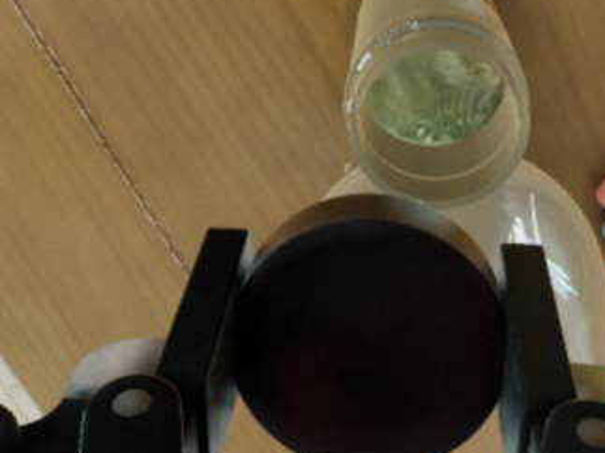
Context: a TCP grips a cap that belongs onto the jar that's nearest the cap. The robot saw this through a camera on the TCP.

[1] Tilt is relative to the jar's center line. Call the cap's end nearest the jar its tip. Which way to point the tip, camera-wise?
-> Toward the camera.
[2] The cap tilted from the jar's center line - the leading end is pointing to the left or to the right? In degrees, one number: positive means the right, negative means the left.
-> 0.1
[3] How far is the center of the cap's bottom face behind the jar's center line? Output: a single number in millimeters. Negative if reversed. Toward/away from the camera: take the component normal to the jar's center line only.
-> 16
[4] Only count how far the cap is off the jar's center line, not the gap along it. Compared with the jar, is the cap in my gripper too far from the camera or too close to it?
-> It's too far from the camera.
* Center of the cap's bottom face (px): (370, 315)
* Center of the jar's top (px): (438, 128)
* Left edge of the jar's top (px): (347, 130)
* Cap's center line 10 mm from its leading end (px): (368, 347)
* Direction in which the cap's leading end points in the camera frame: [0.05, -0.24, 0.97]
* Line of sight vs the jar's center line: 22.0 degrees
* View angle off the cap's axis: 28.5 degrees
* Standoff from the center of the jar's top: 45 mm
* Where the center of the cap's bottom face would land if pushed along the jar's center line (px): (377, 195)
